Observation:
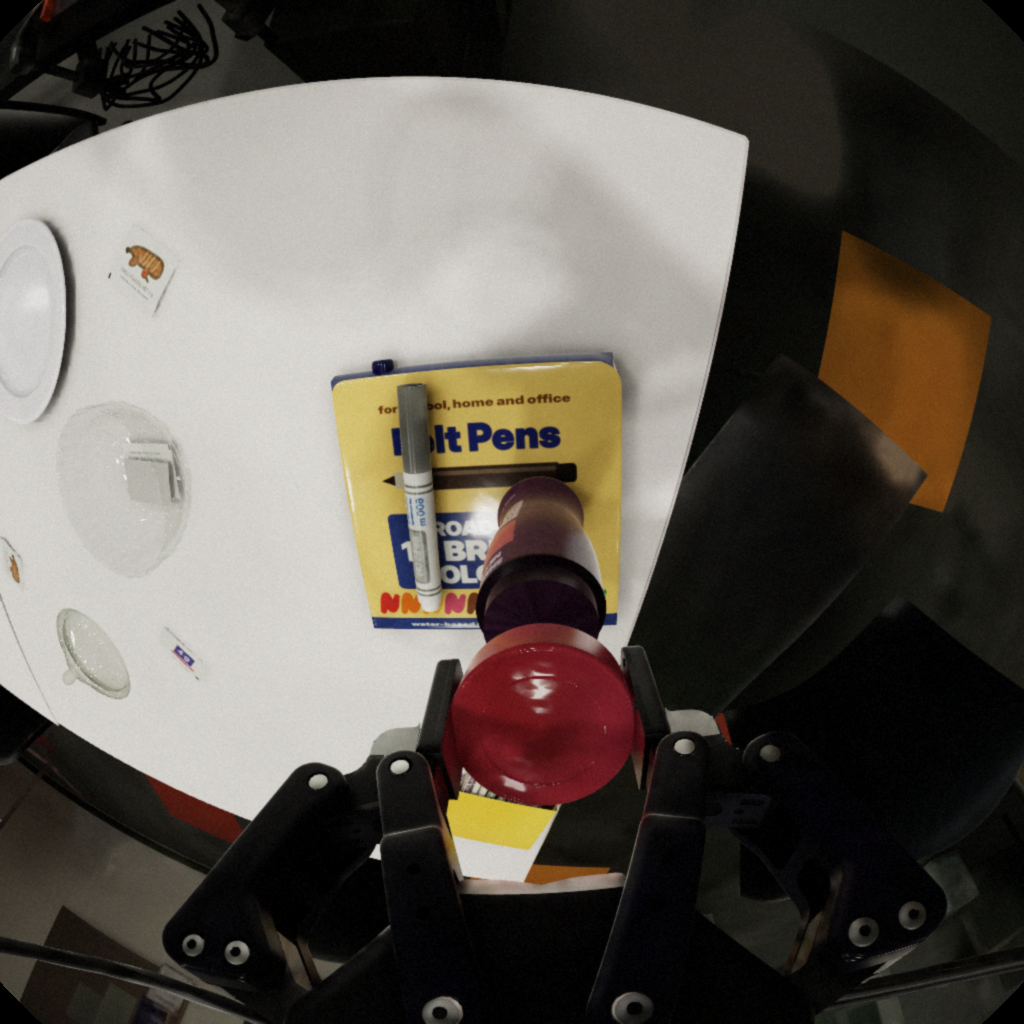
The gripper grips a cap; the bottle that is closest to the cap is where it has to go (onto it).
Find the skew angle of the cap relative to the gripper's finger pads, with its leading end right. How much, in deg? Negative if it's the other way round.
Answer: 1
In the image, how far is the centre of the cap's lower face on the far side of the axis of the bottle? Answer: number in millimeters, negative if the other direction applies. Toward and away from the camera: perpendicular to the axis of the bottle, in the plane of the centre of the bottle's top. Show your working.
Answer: Leading end at (543, 702), bottle at (541, 630)
Gap along the axis ≈ 36.6 mm
Pushed straight on, it lands at (543, 630)
Its miss has a component of 0.6 px away from the camera
Scale that way ≈ 2.24 px/mm
Offset = 0.6 / 2.24 = 0.3 mm
Final answer: 0.3
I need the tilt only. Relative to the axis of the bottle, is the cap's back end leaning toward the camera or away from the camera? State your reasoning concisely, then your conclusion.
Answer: Leading end at (543, 702)
20 mm back along its center line: (542, 732)
If it were straight, that would be at (543, 753)
The difference has a component of 17.1 px toward the camera
At about 2.4 px/mm, that's 17.1 / 2.4 = 7.1 mm
Its back end leans asin(7.1 / 20) = 21° that way, so its leading end points away from the camera
Final answer: toward
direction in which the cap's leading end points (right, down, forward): [0.08, -0.02, 1.00]
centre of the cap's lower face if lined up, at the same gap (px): (541, 701)
